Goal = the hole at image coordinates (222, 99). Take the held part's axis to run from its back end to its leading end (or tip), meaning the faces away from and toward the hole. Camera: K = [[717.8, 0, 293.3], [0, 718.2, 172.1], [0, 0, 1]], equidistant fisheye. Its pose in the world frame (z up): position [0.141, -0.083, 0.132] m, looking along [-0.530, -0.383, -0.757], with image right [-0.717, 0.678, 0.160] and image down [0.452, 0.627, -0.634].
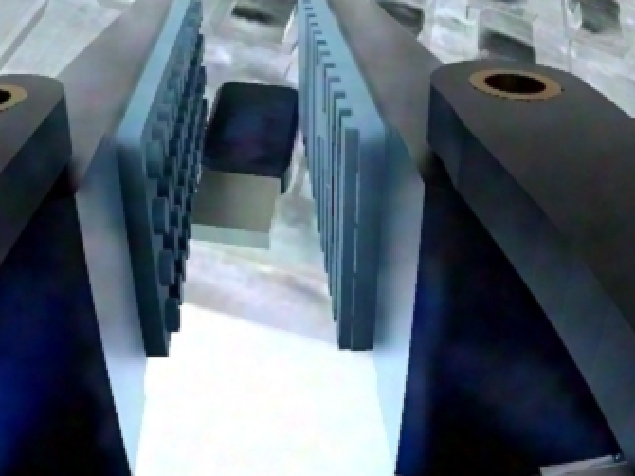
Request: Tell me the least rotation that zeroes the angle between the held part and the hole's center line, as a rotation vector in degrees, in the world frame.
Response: [-5, -8, 0]
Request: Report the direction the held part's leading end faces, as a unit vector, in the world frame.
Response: [-0.13, 0.08, -0.99]
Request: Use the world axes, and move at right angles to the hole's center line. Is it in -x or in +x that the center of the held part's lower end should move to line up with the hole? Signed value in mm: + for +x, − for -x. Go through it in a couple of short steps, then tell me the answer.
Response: Move right ≈ -6.2 mm, along [-0.69, 0.72, 0.00]
Move away from the camera ≈ 21.8 mm, along [-0.72, -0.69, 0.00]
x: -6.2 × -0.69 + 21.8 × -0.72 = -11.4 mm
=> -11.4
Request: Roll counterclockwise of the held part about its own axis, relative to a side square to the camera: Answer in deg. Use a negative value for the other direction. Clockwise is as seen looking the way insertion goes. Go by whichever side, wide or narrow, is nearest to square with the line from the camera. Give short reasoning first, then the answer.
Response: Across its leading end, its midline runs from [204, 169] to [292, 179]
Square to the camera, that would run from [203, 177] to [292, 171]
So it's rolled about 14° clockwise
=> -14
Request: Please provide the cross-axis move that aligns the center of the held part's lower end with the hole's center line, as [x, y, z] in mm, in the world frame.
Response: [-11.5, -19.5, 0.0]
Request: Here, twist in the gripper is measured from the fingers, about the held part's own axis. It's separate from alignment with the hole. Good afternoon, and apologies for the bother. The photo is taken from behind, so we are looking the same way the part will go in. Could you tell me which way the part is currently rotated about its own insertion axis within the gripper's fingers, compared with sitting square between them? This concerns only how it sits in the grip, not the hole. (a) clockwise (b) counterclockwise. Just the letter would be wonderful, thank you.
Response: a
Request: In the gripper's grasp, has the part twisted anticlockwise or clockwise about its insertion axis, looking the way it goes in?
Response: Clockwise
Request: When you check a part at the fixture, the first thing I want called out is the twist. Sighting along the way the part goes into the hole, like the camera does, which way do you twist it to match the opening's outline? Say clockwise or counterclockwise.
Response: clockwise
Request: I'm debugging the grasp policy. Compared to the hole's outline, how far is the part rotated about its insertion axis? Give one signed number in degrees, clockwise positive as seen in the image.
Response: -5°
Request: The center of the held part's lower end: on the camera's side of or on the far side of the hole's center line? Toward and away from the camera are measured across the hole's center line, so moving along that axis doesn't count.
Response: Camera's side
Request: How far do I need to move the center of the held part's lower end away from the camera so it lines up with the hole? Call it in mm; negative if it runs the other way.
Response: +21.8
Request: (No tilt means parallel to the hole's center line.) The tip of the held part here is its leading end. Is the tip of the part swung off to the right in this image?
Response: Yes.
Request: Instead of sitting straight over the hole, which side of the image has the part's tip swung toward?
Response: Right
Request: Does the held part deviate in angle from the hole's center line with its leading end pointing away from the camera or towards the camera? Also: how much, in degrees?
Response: Away, 2°
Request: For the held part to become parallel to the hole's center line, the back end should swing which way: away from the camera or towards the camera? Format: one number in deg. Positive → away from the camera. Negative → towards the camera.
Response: +2
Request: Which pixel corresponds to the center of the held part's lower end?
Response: [247, 174]
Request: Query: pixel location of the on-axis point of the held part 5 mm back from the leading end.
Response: [246, 154]
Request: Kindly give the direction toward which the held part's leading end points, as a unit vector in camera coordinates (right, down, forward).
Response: [-0.01, 0.62, 0.79]
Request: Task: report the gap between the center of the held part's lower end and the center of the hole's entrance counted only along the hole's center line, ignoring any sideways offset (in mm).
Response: 5.4 mm
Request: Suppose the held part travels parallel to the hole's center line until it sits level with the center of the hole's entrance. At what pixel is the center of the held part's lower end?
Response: [244, 194]
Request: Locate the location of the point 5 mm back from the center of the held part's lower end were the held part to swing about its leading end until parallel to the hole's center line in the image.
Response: [251, 153]
